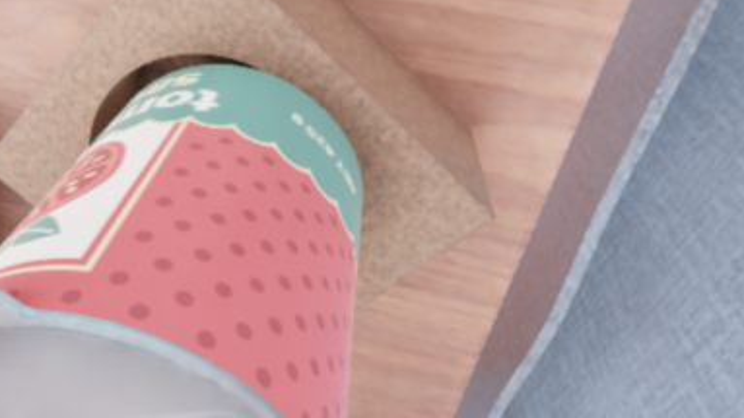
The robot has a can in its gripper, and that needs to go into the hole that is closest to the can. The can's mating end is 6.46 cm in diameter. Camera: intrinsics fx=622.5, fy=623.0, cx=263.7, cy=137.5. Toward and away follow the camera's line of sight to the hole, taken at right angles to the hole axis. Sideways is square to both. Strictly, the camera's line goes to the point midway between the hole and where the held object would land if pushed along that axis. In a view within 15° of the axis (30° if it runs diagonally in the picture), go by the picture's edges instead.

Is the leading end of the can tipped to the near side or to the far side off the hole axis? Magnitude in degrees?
Near side, 1°
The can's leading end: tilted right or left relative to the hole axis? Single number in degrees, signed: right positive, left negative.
0
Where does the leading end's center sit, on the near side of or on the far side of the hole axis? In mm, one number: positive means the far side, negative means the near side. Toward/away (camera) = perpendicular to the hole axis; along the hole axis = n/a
-3.3
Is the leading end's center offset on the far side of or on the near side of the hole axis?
Near side
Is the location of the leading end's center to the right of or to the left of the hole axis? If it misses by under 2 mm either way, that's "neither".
Right
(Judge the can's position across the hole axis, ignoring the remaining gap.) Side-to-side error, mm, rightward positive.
6.4 mm
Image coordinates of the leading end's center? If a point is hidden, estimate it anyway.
(232, 184)
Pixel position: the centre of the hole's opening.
(209, 174)
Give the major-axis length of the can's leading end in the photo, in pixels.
260 px
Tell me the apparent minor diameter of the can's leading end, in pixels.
213 px
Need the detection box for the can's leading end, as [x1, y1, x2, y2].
[110, 62, 363, 285]
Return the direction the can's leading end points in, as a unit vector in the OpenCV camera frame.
[0.18, -0.46, 0.87]
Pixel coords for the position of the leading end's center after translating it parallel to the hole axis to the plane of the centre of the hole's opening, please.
(236, 175)
